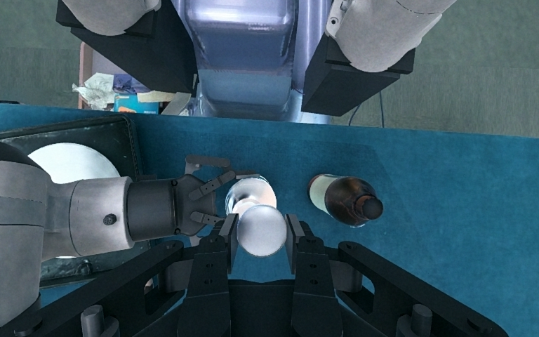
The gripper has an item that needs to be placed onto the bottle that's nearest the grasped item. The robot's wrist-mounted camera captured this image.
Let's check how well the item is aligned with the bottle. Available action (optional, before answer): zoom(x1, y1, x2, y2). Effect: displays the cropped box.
zoom(220, 160, 320, 260)
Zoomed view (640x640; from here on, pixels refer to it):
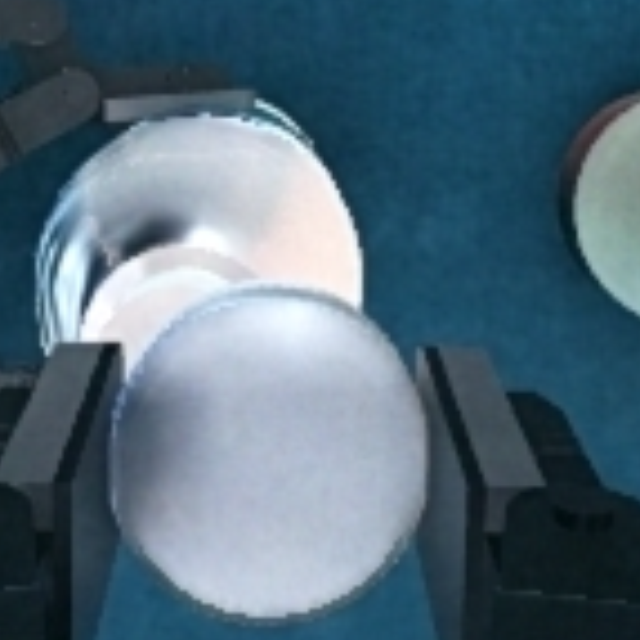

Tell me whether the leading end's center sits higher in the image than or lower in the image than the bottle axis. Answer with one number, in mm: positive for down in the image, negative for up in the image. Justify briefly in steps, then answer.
Leading end at (269, 421), bottle at (177, 374)
Gap along the axis ≈ 43.7 mm
Pushed straight on, it lands at (266, 342)
Its miss has a component of 31.3 px up in the image
Scale that way ≈ 7.05 px/mm
Offset = 31.3 / 7.05 = 4.4 mm
Answer: -4.4
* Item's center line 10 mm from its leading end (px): (269, 447)
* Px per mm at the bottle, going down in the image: 7.1
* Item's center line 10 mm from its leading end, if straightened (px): (270, 446)
